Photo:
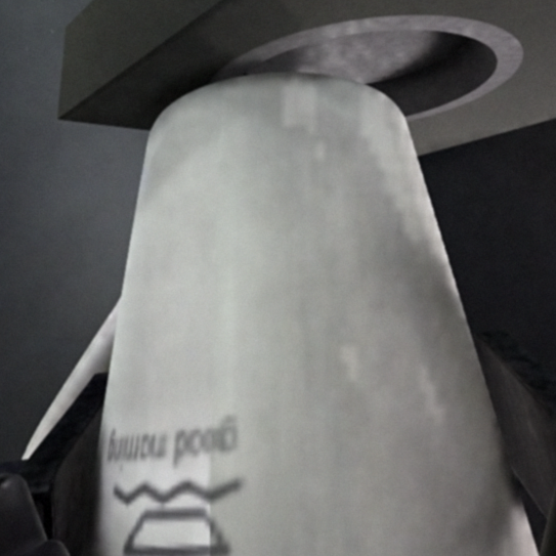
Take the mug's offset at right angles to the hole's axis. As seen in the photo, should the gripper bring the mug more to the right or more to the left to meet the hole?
It should bring it more to the right.
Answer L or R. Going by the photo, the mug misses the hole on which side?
L
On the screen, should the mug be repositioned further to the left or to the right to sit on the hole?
It should be repositioned further to the right.
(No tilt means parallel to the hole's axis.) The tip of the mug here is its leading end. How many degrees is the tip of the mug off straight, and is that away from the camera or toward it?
11°, away from the camera
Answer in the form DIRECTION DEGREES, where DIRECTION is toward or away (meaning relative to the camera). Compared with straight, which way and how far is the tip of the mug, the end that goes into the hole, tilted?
away 11
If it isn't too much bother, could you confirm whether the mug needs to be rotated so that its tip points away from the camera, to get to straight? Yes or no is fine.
No
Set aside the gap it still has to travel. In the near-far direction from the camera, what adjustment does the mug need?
Move it nearer the camera.
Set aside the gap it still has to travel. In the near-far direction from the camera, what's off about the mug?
It's too far from the camera.
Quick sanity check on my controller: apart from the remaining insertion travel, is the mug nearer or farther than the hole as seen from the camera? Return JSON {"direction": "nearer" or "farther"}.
{"direction": "farther"}
